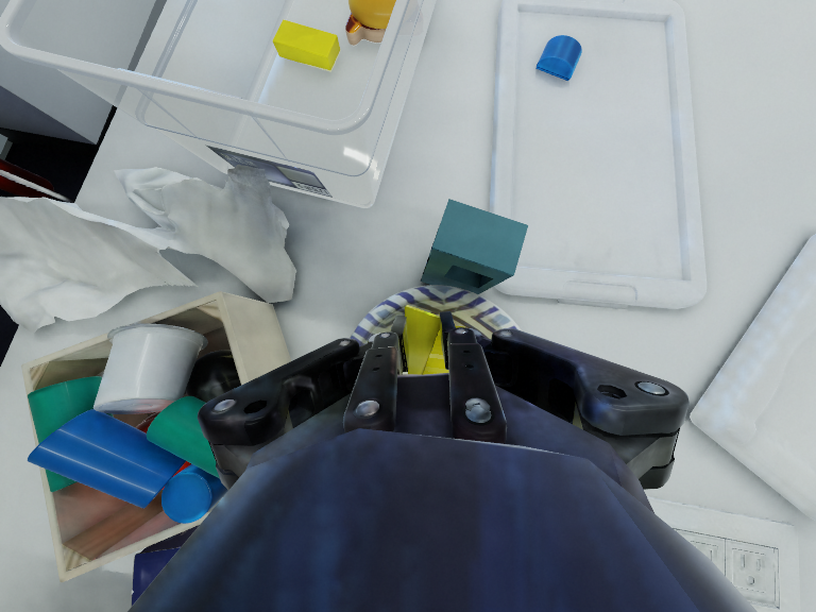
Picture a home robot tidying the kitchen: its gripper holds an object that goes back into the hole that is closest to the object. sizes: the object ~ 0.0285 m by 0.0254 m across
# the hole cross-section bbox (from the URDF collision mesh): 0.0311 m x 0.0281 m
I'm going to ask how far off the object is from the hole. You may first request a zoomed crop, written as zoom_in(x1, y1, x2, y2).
zoom_in(380, 190, 580, 390)
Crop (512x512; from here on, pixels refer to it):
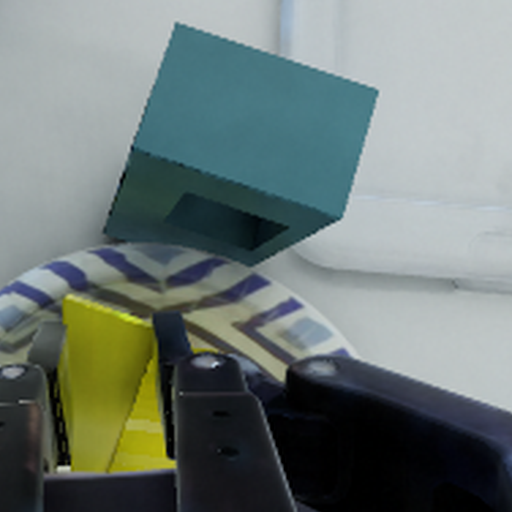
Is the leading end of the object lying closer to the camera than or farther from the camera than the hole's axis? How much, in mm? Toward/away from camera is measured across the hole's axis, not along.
Can't tell exactly from this view: probably between 7.0 mm closer and 3.0 mm farther. I'd look again from closer, or from another side.
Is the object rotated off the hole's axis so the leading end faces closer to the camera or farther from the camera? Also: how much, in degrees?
closer, 10°
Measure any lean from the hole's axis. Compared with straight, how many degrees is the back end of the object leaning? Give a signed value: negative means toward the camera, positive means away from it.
+10°
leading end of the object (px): [110, 310]
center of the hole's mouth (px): [221, 224]
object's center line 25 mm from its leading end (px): [78, 398]
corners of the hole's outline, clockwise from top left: [185, 191], [291, 227], [251, 251], [163, 221]
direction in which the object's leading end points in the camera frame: [0.34, -0.94, -0.04]
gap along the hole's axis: 33.3 mm
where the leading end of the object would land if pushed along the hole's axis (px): [148, 196]
